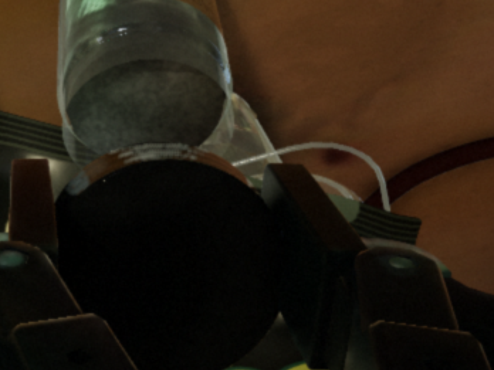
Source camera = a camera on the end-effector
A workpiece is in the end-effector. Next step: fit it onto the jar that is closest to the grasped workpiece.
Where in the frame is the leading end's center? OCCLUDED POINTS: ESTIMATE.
(156, 250)
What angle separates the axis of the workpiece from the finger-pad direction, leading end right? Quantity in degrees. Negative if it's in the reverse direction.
1.2
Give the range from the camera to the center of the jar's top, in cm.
21.1 cm
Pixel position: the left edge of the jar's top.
(67, 115)
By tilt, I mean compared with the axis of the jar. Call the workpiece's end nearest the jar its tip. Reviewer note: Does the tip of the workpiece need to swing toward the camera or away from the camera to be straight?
The tip needs to swing 24.2° toward the camera.
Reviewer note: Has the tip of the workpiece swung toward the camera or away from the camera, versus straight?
The tip has swung 24.2° away from the camera.
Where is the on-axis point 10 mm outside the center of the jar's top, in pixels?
(147, 133)
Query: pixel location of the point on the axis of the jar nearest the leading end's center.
(159, 255)
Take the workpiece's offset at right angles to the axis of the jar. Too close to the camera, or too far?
Too close.
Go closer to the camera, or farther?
Farther.
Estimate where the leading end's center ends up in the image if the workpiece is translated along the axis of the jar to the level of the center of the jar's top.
(142, 102)
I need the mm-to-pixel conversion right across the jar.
4.3
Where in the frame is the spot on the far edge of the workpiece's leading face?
(170, 352)
